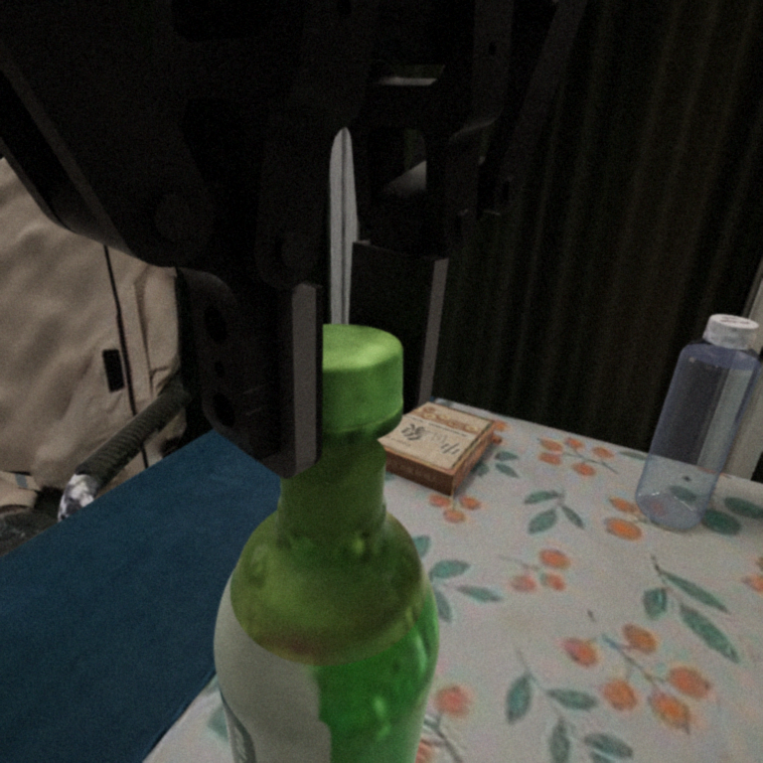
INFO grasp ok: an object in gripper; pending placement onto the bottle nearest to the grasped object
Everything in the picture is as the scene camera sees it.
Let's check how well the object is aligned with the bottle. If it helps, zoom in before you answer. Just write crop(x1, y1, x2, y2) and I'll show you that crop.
crop(230, 290, 470, 530)
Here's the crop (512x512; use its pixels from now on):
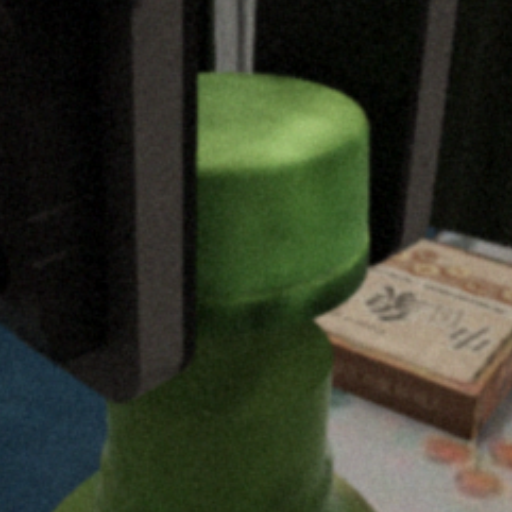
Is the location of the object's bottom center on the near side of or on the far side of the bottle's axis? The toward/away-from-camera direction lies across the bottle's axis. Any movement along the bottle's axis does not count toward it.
Near side
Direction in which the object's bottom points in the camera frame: [-0.01, 0.92, 0.39]
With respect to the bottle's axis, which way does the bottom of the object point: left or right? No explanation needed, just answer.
Right
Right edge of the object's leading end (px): (367, 260)
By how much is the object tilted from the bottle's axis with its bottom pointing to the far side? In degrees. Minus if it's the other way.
-3
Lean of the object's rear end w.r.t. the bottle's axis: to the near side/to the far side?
Far side
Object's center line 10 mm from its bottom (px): (221, 176)
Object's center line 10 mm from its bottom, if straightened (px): (225, 178)
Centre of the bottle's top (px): (220, 348)
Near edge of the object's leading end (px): (222, 338)
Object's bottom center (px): (223, 264)
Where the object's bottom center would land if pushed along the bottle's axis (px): (222, 358)
